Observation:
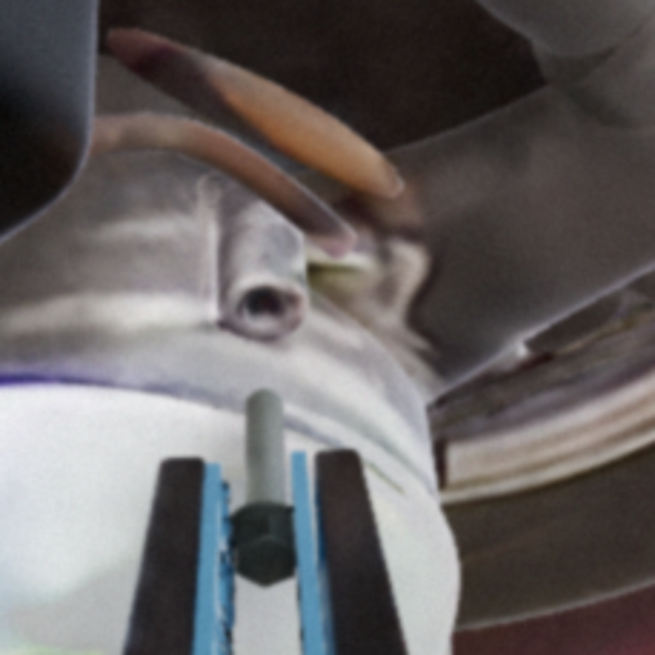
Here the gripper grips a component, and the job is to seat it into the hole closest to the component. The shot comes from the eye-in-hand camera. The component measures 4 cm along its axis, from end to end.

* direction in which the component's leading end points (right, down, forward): [-0.01, -0.57, 0.82]

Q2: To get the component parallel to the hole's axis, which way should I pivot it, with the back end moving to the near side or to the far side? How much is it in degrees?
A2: 14 degrees to the far side

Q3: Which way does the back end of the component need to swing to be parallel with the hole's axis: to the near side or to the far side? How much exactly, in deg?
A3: 14 degrees to the far side
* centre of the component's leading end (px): (264, 403)

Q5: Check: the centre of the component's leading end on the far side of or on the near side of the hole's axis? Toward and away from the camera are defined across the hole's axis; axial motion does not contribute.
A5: far side

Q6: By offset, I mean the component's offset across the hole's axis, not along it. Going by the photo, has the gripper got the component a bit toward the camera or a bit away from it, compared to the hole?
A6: A bit away from the camera, 3 mm.
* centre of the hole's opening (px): (262, 310)
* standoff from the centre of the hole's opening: 18 mm
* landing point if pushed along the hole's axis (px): (261, 324)
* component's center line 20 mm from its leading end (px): (265, 477)
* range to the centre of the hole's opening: 23.1 cm
